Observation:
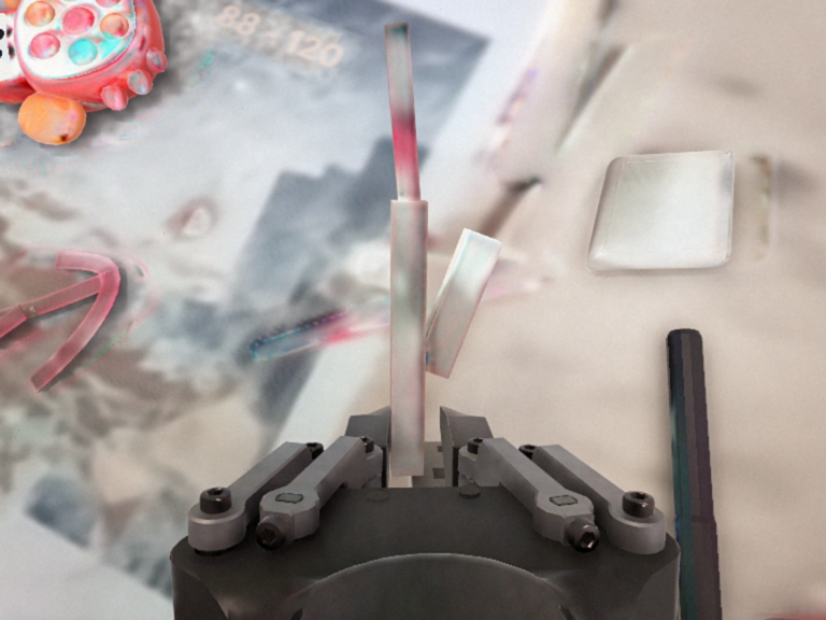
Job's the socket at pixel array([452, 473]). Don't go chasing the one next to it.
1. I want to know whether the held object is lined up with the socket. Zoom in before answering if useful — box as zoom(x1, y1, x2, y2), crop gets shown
zoom(300, 310, 520, 530)
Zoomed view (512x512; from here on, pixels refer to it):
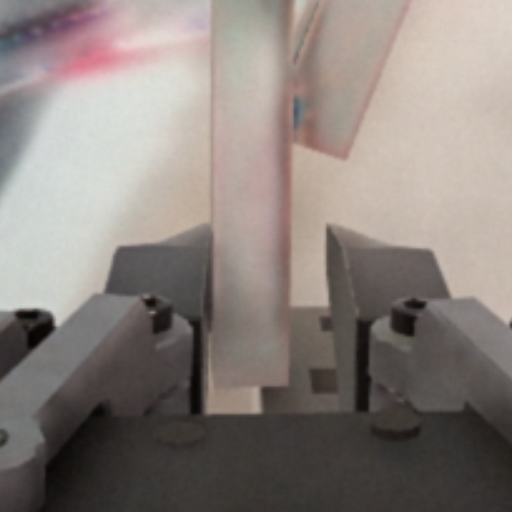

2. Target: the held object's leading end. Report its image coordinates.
(248, 374)

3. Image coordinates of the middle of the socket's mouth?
(354, 380)

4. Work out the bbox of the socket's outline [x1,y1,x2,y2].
[308, 368, 403, 393]

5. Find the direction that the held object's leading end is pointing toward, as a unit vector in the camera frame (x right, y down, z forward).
[0.01, 0.97, 0.25]

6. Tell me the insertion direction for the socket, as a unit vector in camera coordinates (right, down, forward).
[-0.01, 0.99, 0.12]

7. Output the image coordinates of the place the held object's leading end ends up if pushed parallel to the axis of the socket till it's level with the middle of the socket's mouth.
(248, 382)

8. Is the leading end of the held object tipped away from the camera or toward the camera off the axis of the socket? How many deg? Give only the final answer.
7° away

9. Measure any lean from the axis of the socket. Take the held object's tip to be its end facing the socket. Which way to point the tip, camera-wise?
Toward the camera.

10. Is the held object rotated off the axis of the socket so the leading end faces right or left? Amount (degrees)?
1° right
